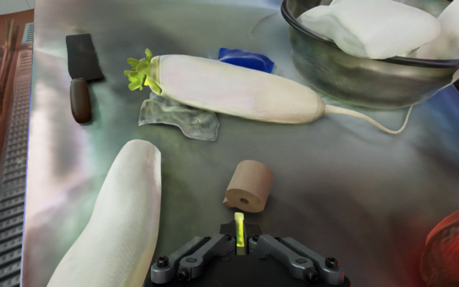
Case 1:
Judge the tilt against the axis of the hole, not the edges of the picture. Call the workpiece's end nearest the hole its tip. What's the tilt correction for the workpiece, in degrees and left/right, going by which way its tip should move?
22.6° right
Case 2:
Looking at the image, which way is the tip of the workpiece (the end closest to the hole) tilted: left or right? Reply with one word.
left
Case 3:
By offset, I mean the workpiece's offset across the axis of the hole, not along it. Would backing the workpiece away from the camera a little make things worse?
No
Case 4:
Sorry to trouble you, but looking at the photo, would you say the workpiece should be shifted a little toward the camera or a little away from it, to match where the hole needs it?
away
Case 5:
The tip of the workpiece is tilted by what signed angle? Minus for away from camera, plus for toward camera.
+10.8°
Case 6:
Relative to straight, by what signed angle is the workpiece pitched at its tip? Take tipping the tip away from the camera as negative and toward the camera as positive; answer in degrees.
+10.8°
